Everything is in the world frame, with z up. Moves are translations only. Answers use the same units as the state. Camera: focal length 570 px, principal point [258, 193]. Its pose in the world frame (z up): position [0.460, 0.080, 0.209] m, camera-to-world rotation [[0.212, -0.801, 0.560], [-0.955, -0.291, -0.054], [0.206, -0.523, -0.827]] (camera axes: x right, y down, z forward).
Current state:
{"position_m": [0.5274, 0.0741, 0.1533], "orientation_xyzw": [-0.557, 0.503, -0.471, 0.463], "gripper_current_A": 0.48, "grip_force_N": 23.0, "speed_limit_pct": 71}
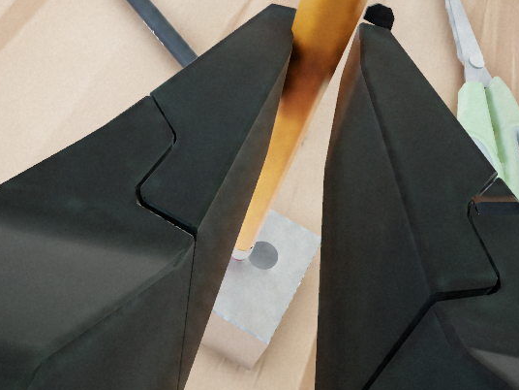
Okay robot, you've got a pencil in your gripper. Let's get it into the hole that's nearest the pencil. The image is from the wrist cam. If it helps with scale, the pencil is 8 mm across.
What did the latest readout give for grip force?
23.0 N
